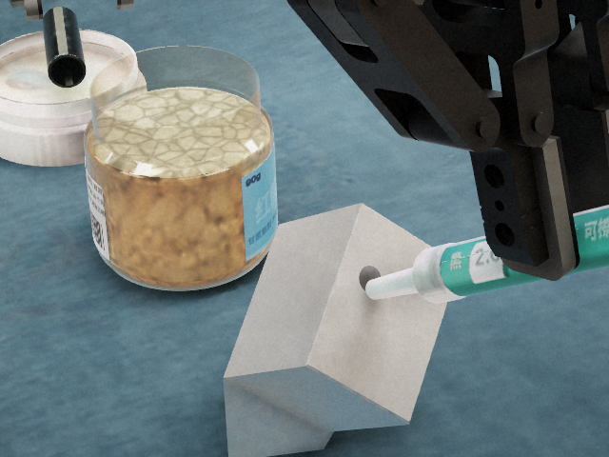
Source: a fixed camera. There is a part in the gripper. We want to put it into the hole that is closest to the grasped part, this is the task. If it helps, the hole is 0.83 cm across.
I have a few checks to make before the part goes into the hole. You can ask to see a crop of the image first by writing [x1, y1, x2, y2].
[330, 240, 440, 350]
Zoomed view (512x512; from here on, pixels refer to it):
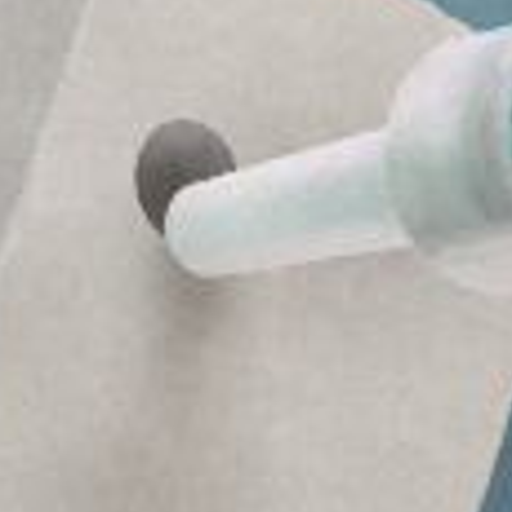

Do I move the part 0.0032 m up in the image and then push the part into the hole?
Yes. It's already straight, so go ahead.
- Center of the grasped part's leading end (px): [203, 230]
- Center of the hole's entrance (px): [187, 182]
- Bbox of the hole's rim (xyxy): [135, 118, 239, 247]
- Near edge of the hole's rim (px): [136, 192]
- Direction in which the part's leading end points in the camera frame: [-0.54, 0.16, 0.83]

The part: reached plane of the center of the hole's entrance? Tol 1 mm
Yes
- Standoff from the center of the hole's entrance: 0.0008 m
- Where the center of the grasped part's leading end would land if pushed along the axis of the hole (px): [195, 231]
